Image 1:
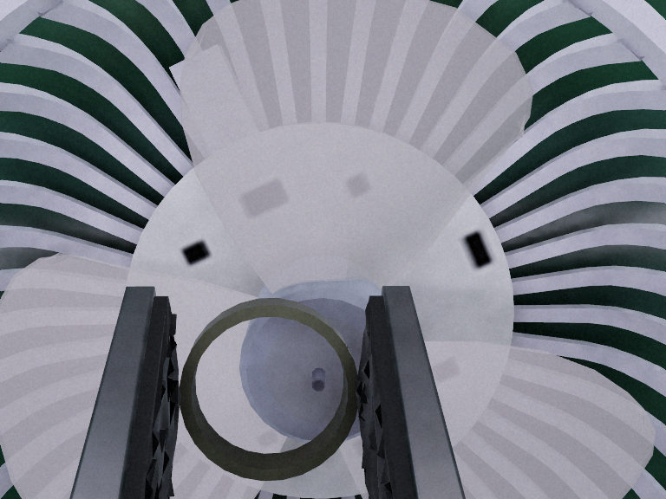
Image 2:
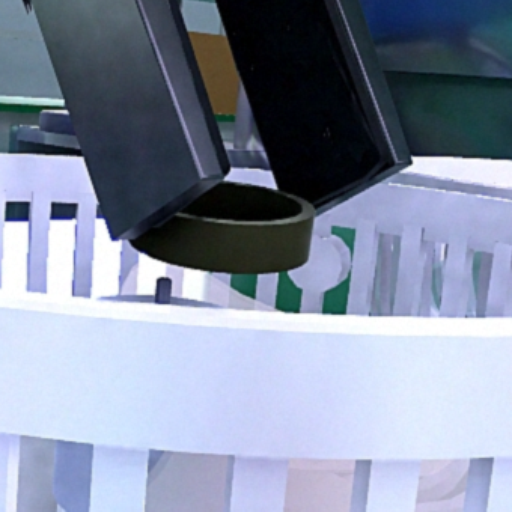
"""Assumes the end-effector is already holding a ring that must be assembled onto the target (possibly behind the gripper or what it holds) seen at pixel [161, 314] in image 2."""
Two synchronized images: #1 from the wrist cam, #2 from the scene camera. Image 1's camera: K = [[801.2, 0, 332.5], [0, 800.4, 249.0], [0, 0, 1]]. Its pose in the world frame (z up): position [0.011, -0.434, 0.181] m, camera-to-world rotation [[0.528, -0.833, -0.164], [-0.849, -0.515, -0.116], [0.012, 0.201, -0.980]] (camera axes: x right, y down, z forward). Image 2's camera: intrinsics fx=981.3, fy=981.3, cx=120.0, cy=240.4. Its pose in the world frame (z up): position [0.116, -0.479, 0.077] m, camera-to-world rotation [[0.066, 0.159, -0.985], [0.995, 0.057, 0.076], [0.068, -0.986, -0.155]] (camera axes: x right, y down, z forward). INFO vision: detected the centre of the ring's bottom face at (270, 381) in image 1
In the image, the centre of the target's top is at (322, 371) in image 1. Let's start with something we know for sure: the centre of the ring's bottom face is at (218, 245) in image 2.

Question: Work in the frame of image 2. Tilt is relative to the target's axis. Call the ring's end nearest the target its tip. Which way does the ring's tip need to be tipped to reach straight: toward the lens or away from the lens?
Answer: Toward the lens, by 7°.
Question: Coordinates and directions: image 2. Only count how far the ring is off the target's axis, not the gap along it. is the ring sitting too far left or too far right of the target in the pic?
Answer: too far right
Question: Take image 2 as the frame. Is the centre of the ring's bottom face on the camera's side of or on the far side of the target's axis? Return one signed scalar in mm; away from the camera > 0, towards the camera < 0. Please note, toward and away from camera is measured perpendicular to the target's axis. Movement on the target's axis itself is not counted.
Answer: +4
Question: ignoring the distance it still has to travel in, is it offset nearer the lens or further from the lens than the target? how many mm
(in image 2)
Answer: further from the lens, 4 mm
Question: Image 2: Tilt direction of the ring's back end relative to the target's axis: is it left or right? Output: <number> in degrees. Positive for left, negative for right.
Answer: -1
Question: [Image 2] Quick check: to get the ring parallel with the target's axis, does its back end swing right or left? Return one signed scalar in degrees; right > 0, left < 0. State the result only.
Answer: -1
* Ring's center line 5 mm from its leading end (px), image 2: (221, 214)
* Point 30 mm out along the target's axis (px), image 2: (175, 121)
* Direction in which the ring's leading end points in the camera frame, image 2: [-0.08, 0.96, 0.28]
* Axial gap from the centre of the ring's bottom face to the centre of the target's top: 11 mm
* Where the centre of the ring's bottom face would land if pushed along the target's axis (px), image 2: (212, 312)
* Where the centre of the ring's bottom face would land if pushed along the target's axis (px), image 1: (274, 360)
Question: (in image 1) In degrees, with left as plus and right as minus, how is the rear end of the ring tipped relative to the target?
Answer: -3°
